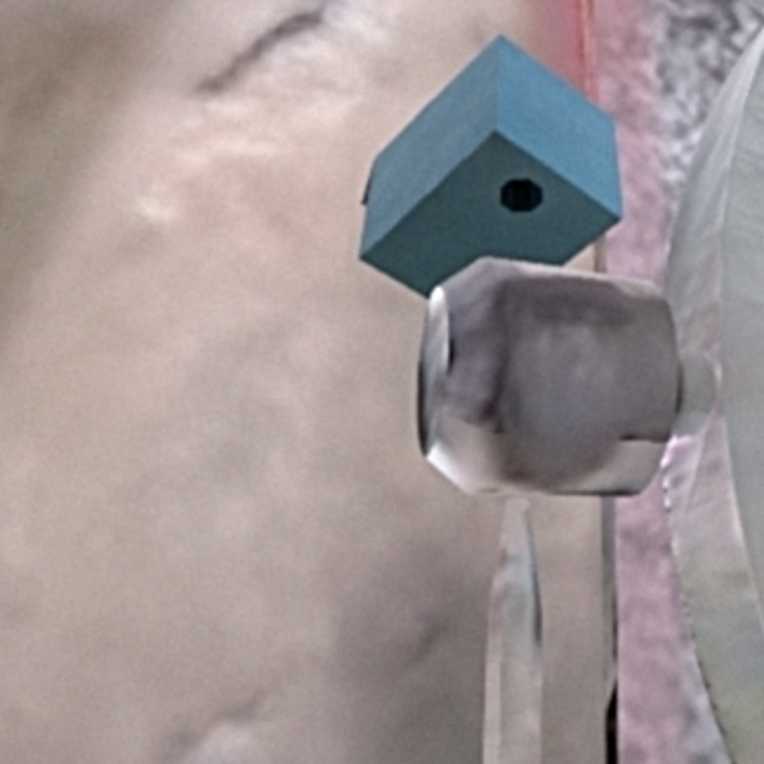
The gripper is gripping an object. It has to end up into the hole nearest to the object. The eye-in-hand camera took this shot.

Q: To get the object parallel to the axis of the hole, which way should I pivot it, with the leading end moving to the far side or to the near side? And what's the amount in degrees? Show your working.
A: Leading end at (517, 502)
30 mm back along its center line: (514, 669)
If it were straight, that would be at (516, 664)
The difference has a component of 4.6 px to the far side
At about 2.79 px/mm, that's 4.6 / 2.79 = 1.6 mm
Its rear end leans asin(1.6 / 30) = 3° that way, so its leading end points to the near side
Answer: Far side, 3°

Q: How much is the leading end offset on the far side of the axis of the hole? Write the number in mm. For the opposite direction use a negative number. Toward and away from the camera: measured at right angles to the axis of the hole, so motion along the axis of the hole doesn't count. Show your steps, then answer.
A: Leading end at (517, 502), hole at (520, 195)
Gap along the axis ≈ 71.7 mm
Pushed straight in, it lands at (520, 219)
Its miss has a component of 23.7 px to the far side
Scale that way ≈ 3.64 px/mm
Offset = 23.7 / 3.64 = 6.5 mm
Answer: 6.5

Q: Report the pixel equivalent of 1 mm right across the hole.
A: 4.9
